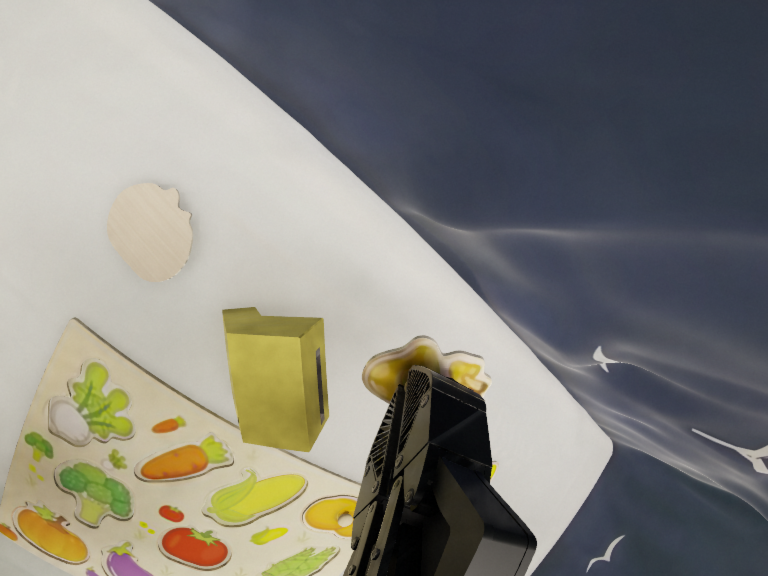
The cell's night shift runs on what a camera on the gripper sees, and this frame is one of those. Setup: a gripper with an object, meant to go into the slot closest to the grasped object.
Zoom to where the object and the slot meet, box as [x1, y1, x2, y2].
[250, 190, 560, 500]
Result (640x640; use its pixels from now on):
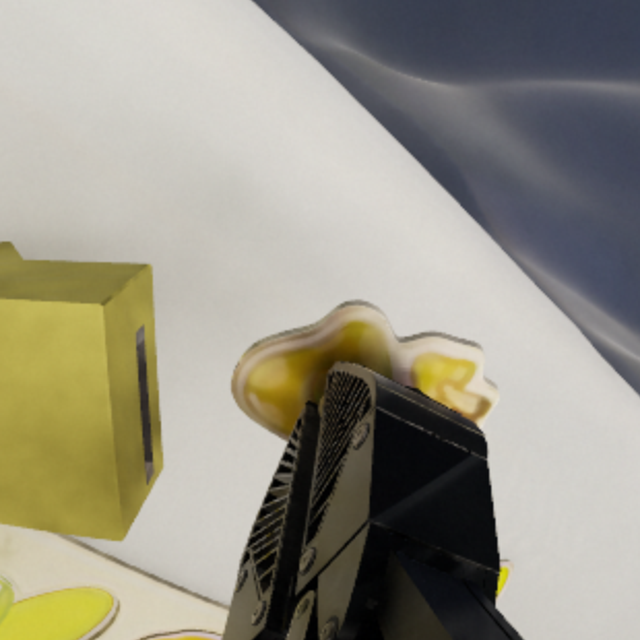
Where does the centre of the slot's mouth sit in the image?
[145, 407]
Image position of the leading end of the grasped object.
[231, 385]
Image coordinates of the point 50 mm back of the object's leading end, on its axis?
[429, 391]
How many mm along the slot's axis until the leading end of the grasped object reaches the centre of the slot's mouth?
20.1 mm
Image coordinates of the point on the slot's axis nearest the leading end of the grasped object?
[224, 412]
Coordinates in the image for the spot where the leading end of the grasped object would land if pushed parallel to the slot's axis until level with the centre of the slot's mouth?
[155, 381]
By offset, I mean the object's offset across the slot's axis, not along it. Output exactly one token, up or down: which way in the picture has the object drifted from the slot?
up
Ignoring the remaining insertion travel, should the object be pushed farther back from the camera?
No.
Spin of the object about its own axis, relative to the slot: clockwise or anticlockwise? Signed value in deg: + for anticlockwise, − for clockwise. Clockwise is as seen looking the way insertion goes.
12
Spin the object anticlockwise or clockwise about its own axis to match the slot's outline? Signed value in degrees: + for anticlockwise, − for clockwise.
-12
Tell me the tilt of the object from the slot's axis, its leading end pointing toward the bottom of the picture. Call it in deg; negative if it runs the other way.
0
